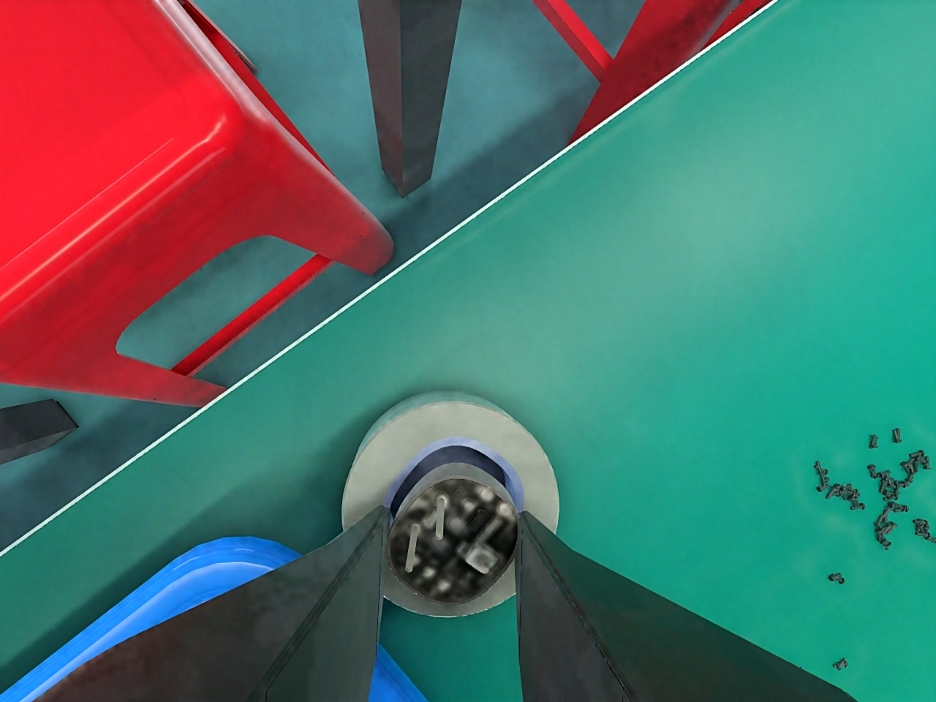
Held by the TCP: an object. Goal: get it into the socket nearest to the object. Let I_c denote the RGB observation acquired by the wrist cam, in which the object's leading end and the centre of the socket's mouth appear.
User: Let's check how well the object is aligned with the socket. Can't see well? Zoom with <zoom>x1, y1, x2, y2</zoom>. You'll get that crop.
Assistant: <zoom>310, 400, 580, 670</zoom>
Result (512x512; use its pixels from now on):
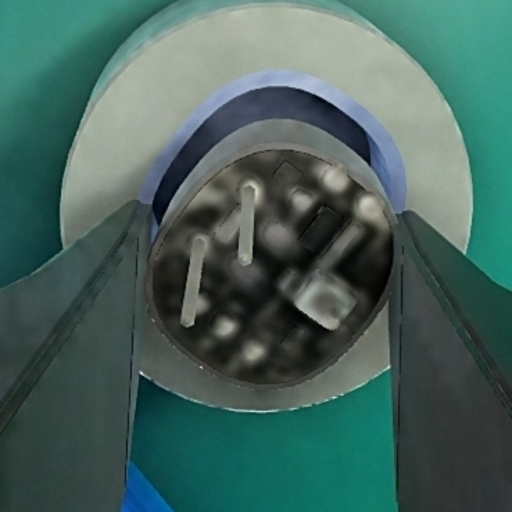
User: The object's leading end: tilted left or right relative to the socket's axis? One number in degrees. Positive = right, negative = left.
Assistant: 6
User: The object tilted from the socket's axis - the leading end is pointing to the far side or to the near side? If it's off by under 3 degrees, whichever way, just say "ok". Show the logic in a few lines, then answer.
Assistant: Leading end at [273, 226]
20 mm back along its center line: [273, 315]
If it were straight, that would be at [291, 293]
The difference has a component of 16.8 px to the far side
At about 10.02 px/mm, that's 16.8 / 10.02 = 1.7 mm
Its rear end leans asin(1.7 / 20) = 5° that way, so its leading end points to the near side
Final answer: near side
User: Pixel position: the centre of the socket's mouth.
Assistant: [271, 210]
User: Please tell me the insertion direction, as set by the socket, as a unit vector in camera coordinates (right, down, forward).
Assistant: [-0.11, -0.04, 0.99]
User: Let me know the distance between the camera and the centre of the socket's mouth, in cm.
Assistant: 13.6 cm
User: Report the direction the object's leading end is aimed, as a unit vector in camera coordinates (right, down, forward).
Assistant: [-0.02, -0.14, 0.99]
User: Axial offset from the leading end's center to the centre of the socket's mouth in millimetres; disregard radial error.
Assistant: 4.1 mm
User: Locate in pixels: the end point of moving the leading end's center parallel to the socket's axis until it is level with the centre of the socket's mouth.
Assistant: [270, 215]
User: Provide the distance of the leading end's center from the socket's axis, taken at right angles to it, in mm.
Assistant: 0.7 mm
